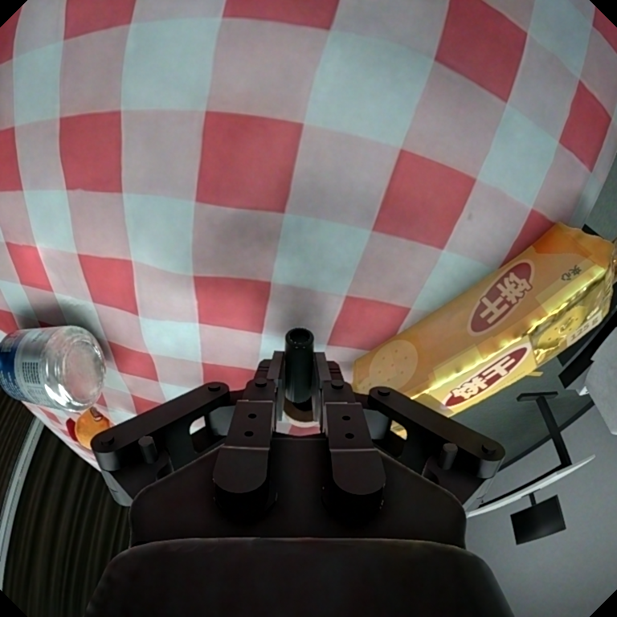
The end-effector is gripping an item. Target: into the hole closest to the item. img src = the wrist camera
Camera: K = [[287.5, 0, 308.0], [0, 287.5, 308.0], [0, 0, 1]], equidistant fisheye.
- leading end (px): [298, 391]
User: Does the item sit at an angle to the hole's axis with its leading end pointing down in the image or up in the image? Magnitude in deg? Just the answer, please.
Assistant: down, 21°
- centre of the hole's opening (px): [305, 397]
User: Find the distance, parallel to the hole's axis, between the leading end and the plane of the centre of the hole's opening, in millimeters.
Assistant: Unclear from nearly end-on: roughly 7 to 26 mm. A look from the side would help.
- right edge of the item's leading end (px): [312, 391]
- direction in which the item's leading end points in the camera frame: [-0.04, 0.80, 0.60]
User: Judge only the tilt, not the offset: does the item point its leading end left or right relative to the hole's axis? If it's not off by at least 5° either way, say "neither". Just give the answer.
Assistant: neither
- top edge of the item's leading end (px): [298, 380]
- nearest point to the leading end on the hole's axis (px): [306, 390]
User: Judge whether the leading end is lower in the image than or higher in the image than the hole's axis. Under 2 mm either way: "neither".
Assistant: neither
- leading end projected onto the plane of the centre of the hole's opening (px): [297, 398]
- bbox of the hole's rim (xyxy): [291, 383, 319, 411]
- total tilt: 21°
